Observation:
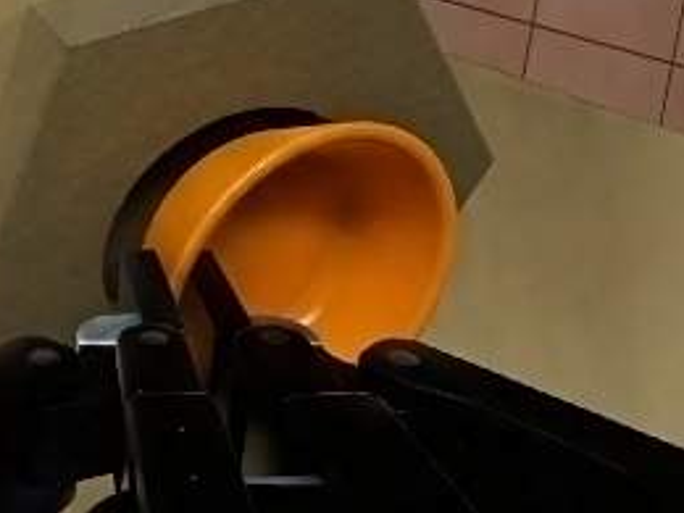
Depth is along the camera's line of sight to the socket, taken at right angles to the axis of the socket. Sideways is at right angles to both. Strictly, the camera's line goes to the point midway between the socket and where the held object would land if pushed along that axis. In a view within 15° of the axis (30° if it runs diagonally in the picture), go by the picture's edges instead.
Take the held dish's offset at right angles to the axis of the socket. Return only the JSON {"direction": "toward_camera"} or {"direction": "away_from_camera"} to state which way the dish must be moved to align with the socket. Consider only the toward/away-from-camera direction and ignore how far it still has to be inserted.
{"direction": "away_from_camera"}

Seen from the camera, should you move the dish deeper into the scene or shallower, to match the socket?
Deeper

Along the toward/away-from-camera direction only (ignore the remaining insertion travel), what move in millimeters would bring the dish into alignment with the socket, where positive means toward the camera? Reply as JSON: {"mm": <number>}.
{"mm": -3.2}

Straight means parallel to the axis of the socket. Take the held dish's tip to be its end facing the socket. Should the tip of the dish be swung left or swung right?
It should be swung right.

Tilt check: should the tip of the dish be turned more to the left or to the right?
right

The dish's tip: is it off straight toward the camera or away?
Away, by 2°.

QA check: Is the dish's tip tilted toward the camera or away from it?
The tip is tilted 2° away from the camera.
